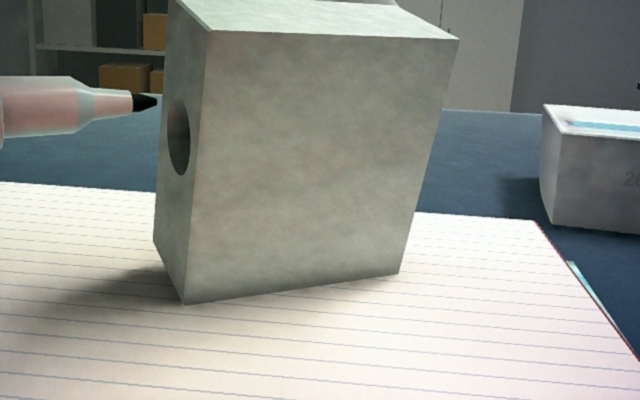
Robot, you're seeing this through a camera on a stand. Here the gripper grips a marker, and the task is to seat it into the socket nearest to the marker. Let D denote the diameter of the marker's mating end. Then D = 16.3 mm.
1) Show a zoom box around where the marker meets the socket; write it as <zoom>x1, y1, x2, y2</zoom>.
<zoom>0, 0, 290, 290</zoom>
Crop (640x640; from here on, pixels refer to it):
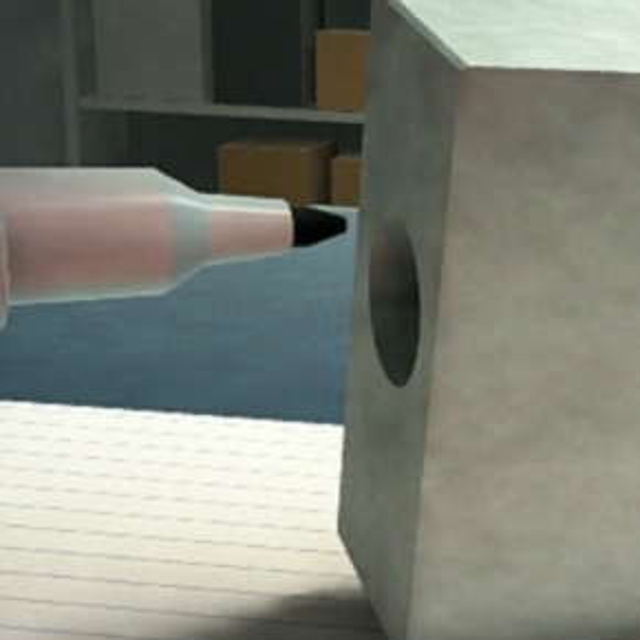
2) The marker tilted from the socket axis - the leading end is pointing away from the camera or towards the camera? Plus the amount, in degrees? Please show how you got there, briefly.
Leading end at (344, 224)
20 mm back along its center line: (134, 232)
If it were straight, that would be at (131, 227)
The difference has a component of 2.2 px towards the camera
At about 1.54 px/mm, that's 2.2 / 1.54 = 1.4 mm
Its rear end leans asin(1.4 / 20) = 4° that way, so its leading end points away from the camera
=> 4° away
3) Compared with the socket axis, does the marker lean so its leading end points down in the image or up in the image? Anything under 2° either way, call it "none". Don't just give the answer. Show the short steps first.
Leading end at (344, 224)
20 mm back along its center line: (134, 232)
If it were straight, that would be at (131, 227)
The difference has a component of 5.7 px down in the image
At about 10.94 px/mm, that's 5.7 / 10.94 = 0.5 mm
Its rear end leans asin(0.5 / 20) = 1° that way, so its leading end points up in the image
=> none
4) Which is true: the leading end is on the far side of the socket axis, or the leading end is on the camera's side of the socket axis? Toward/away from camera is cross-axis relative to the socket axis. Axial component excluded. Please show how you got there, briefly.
Leading end at (344, 224), socket at (393, 299)
Gap along the axis ≈ 6.3 mm
Pushed straight in, it lands at (406, 224)
Its miss has a component of 16.7 px towards the camera
Scale that way ≈ 2.85 px/mm
Offset = 16.7 / 2.85 = 5.9 mm
=> camera's side
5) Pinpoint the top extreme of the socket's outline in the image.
(389, 210)
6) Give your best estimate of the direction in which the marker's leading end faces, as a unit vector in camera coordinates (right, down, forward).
[0.85, -0.11, 0.52]
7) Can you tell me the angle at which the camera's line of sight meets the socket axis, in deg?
74
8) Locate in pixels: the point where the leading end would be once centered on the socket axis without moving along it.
(333, 301)
